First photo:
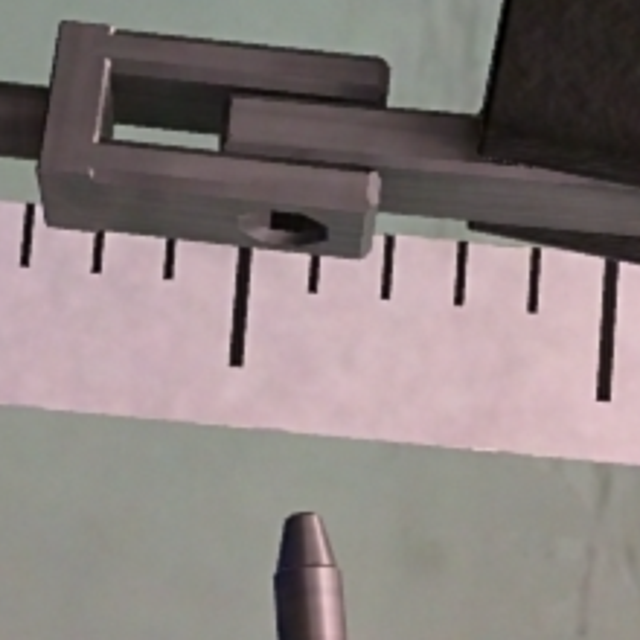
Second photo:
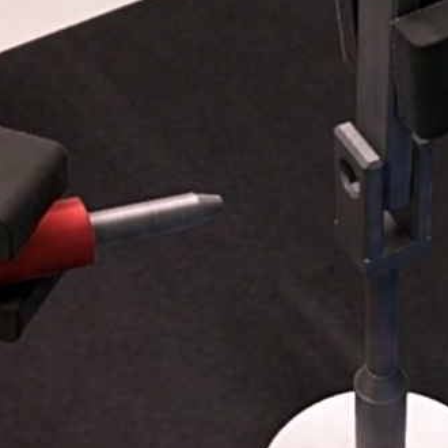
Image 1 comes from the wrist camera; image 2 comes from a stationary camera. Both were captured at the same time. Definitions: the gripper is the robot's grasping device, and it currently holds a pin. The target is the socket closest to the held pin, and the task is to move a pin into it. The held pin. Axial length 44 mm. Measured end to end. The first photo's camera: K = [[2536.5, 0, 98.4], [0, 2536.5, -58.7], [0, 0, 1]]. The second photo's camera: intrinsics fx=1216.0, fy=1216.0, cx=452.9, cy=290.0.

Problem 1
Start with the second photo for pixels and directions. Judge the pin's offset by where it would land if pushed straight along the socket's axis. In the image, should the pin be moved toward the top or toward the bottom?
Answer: Bottom
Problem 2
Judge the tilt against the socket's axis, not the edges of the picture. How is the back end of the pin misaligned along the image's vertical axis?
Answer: Tilted up
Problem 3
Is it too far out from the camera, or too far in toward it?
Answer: Too far in toward the camera, 2 mm.
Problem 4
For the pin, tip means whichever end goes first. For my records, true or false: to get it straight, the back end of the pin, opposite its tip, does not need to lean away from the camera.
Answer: False
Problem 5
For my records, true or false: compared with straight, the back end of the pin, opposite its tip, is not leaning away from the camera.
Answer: True
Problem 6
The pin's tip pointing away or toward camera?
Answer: away
